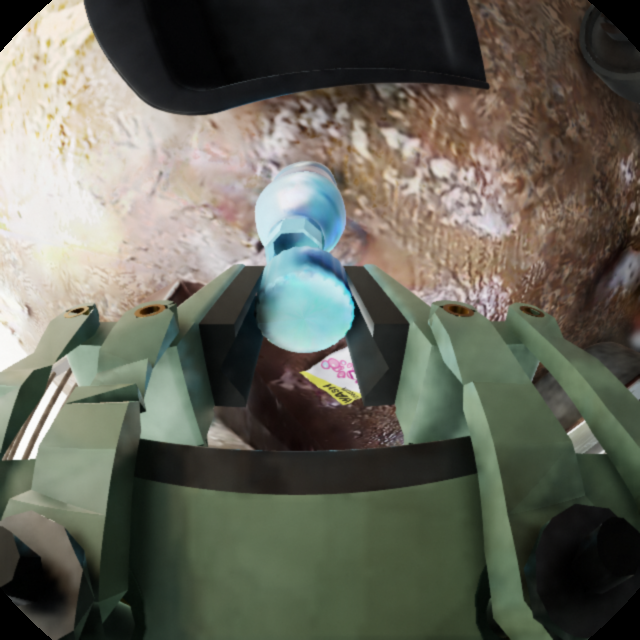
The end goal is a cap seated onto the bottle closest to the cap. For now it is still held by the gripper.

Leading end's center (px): x=304, y=285
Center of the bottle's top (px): x=294, y=256
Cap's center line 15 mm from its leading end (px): x=304, y=309
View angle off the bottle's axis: 25°
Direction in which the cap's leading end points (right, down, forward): [-0.05, -0.60, 0.80]
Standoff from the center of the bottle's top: 25.3 mm
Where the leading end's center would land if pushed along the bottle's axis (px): x=305, y=256
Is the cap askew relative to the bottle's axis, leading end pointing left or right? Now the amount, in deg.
Left, 1°
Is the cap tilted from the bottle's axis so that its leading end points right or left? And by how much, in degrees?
Left, 1°
